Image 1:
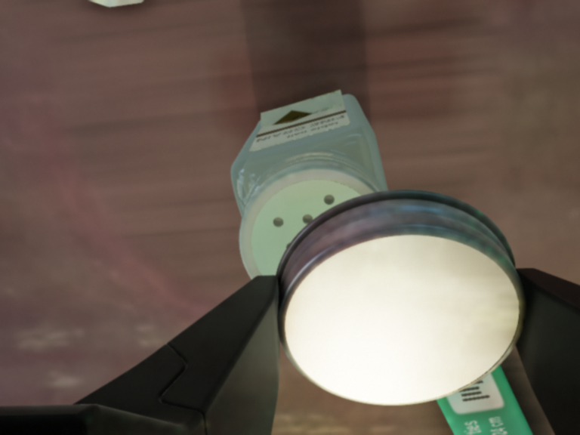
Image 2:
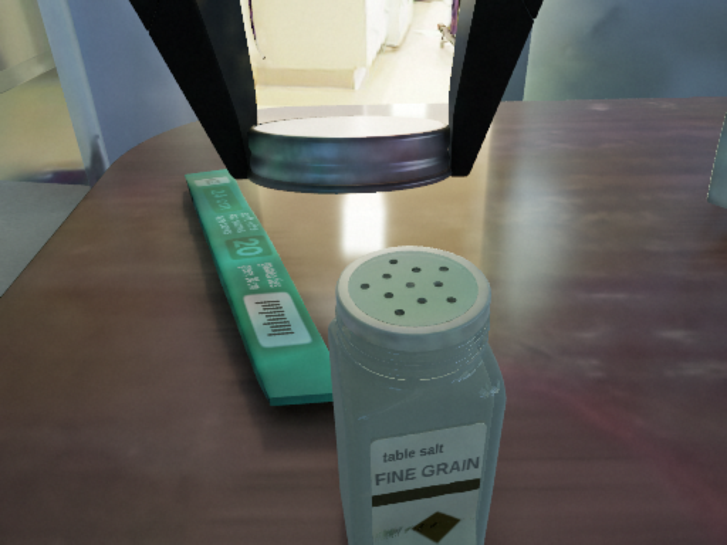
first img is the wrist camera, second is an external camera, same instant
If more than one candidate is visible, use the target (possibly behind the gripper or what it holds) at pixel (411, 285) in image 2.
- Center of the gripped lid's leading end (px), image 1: (392, 288)
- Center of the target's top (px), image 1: (318, 244)
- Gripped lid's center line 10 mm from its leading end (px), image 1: (399, 326)
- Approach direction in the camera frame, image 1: [0.05, -0.33, 0.94]
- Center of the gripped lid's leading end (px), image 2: (350, 173)
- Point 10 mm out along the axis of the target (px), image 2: (412, 251)
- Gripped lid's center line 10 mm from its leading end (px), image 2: (349, 127)
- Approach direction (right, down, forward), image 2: [0.02, 0.83, 0.55]
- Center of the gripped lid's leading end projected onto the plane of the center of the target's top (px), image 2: (354, 292)
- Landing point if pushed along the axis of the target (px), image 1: (376, 229)
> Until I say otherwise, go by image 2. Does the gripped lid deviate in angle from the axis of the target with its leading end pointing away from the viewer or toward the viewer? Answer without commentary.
Toward
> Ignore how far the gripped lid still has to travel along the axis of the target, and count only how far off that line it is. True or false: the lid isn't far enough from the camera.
True
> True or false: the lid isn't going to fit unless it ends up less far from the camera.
False
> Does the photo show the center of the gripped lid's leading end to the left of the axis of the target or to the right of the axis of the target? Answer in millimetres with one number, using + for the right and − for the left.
-14.2
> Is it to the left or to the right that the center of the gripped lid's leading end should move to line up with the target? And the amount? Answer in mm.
Right, 14.2 mm
